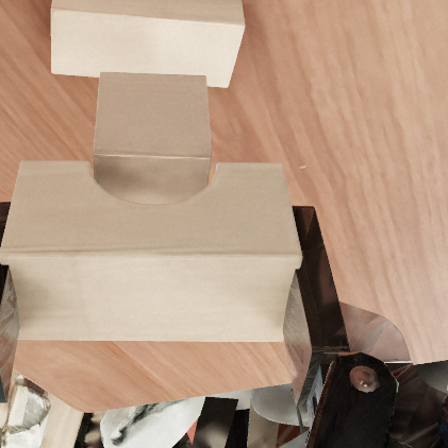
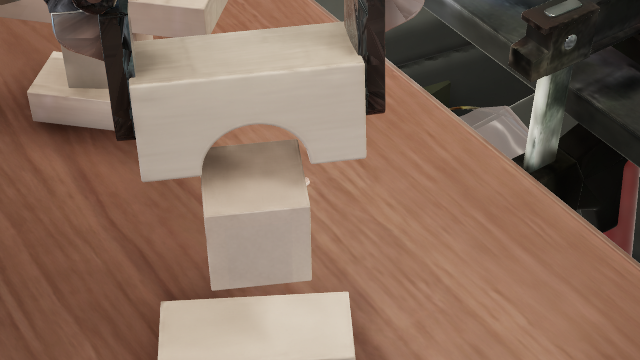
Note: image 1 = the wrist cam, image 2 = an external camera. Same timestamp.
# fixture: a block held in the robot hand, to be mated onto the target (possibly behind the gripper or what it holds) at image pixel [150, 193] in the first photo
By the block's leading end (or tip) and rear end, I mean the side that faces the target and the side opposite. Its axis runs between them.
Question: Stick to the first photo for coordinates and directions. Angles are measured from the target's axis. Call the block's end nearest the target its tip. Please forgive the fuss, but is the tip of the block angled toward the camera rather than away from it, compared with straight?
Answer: No
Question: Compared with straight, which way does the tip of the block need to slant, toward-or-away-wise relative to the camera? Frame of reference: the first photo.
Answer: Toward the camera
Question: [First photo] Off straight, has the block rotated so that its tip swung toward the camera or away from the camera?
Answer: Away from the camera
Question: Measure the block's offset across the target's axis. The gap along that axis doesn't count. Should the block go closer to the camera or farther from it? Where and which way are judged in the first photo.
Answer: Farther
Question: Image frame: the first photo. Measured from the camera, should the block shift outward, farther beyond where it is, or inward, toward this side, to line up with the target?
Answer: Outward
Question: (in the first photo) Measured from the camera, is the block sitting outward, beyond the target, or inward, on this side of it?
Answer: Inward
